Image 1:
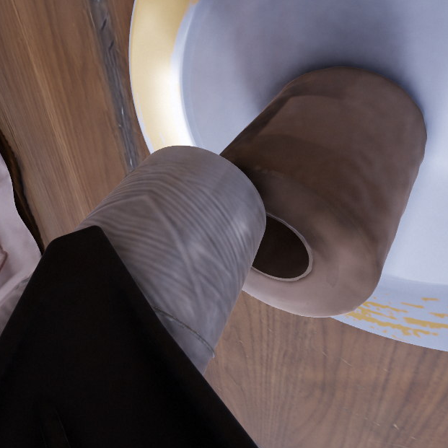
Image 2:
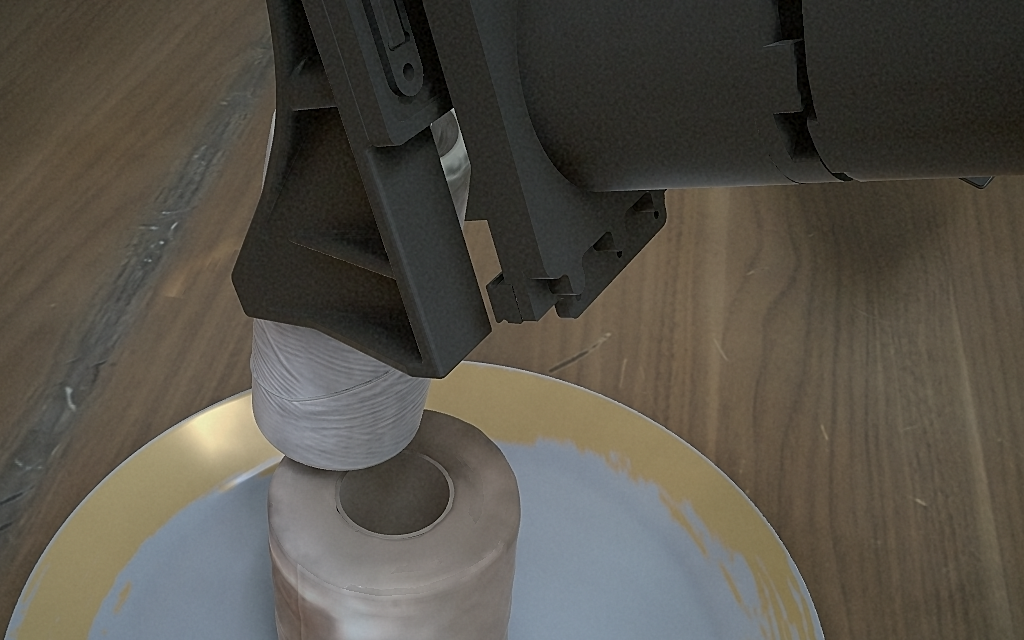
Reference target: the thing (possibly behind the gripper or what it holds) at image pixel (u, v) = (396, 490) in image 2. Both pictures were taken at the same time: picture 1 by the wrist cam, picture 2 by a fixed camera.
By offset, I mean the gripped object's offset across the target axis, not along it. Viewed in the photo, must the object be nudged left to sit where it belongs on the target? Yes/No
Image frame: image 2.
No

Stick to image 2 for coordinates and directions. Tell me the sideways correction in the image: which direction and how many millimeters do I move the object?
Right, 16.6 mm

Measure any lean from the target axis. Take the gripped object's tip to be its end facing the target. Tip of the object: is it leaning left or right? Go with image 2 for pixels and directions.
Left.

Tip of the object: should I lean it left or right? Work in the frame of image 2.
Right.

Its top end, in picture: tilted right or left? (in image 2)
right

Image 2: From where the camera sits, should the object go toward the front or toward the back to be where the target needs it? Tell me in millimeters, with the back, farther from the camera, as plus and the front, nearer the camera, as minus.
-24.9 mm

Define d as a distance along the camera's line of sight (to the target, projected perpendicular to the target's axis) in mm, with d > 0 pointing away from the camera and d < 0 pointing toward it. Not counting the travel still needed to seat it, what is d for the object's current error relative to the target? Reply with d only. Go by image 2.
24.9

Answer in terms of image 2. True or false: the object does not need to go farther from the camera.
True
